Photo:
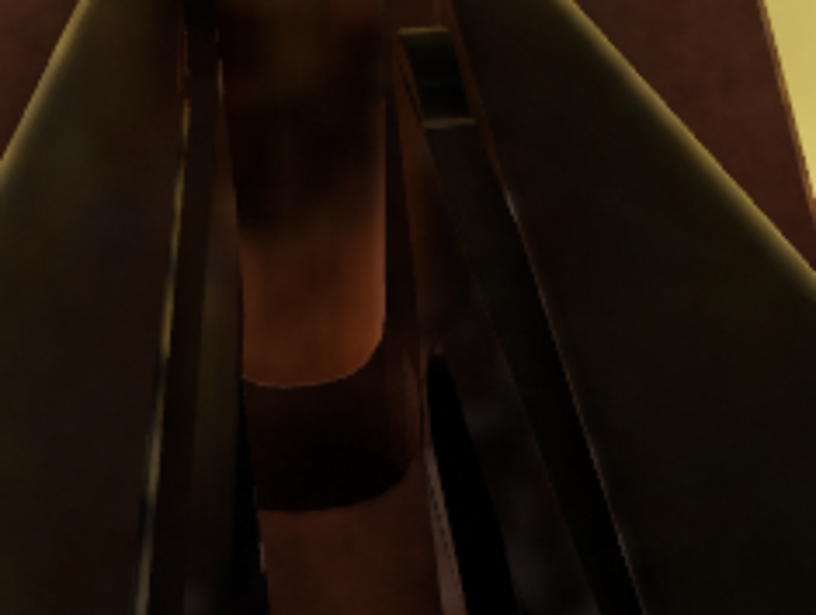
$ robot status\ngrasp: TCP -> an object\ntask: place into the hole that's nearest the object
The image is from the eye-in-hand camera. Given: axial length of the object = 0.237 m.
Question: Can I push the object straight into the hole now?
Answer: No. Move the object 2.5 mm closer to the camera. Then slide it straight in.
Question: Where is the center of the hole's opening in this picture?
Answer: [308, 410]
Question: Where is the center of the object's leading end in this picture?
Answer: [296, 321]
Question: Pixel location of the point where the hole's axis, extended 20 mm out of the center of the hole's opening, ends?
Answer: [285, 156]
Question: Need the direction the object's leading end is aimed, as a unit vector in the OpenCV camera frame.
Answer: [0.05, 0.54, 0.84]
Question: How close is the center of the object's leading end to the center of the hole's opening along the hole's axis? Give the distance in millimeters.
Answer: 3.1 mm
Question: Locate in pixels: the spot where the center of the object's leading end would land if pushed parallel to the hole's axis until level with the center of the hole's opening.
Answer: [299, 357]
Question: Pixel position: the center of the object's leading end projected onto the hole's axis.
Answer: [304, 374]
